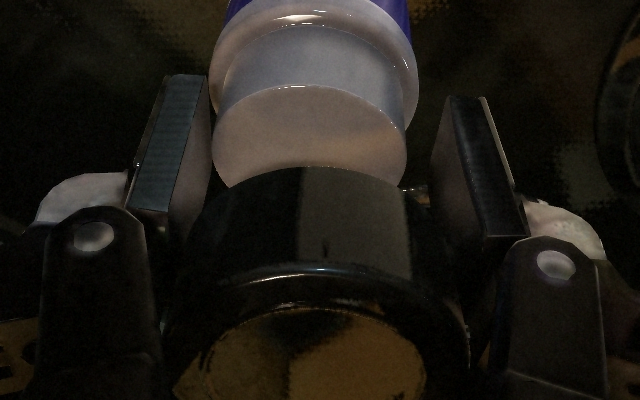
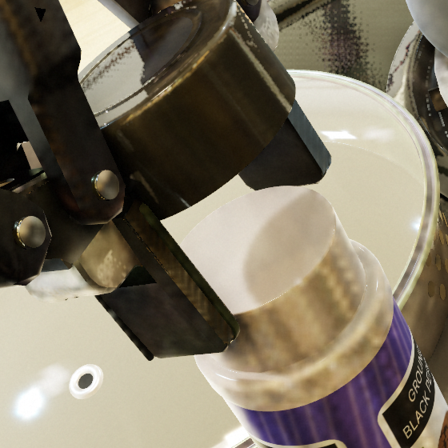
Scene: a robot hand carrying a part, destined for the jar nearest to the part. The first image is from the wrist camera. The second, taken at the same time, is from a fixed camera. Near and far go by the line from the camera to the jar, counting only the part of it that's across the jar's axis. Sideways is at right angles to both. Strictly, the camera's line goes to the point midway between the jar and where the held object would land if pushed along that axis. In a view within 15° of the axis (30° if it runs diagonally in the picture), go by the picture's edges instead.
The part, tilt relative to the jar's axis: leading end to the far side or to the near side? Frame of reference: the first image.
Far side
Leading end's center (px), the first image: [316, 272]
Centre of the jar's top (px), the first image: [308, 162]
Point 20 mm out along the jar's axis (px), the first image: [302, 247]
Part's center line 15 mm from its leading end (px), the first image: [314, 345]
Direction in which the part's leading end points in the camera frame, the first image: [0.01, -0.62, 0.78]
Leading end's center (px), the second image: [201, 146]
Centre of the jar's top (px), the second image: [249, 246]
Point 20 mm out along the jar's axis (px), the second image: [208, 175]
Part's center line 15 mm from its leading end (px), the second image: [154, 87]
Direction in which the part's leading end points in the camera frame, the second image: [0.50, 0.68, 0.54]
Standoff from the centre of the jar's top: 0.0252 m
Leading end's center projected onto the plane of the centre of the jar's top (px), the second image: [253, 238]
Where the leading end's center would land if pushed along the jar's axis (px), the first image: [321, 163]
